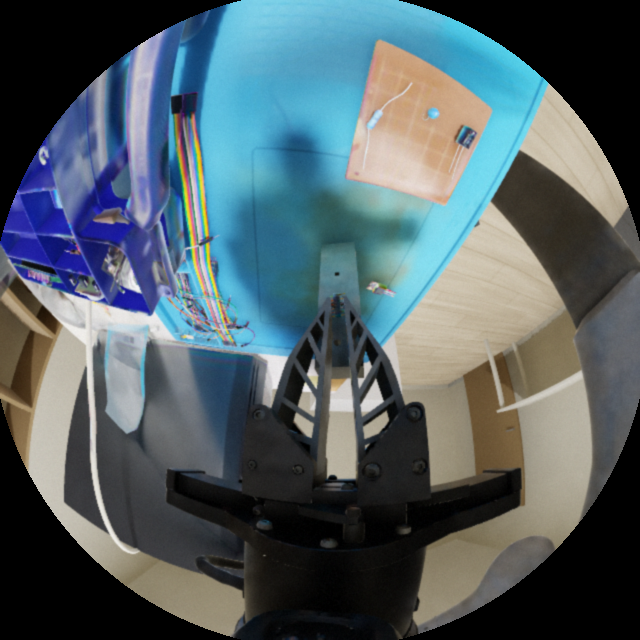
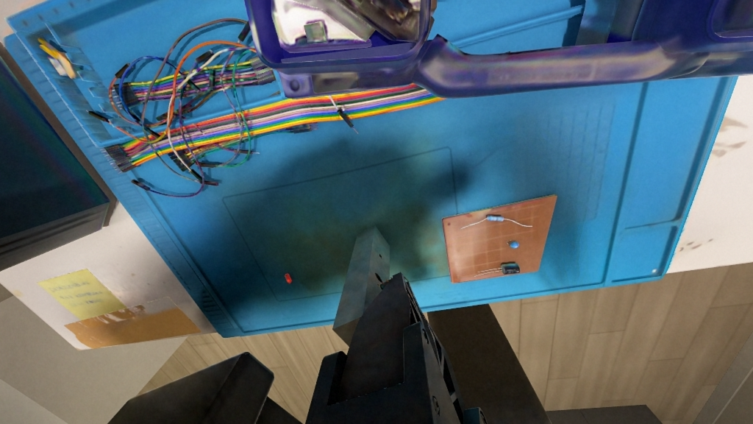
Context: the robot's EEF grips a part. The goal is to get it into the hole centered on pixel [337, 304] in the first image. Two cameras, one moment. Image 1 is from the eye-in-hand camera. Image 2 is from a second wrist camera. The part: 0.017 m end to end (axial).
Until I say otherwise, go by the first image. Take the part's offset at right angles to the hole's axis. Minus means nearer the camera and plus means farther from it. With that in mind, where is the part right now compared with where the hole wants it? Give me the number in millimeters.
-9.2 mm
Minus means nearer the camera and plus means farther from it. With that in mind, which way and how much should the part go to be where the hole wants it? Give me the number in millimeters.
+9.2 mm
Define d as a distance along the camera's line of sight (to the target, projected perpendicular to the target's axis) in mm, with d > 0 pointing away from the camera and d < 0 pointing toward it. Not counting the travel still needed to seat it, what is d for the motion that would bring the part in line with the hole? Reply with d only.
9.2
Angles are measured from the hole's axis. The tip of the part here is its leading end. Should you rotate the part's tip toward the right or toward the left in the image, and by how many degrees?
Toward the right, 5°
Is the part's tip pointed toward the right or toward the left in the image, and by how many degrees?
Toward the left, 5°
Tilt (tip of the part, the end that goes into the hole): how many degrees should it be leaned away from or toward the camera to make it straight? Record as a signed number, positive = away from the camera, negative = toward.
7°
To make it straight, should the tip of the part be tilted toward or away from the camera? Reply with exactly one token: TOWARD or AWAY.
AWAY
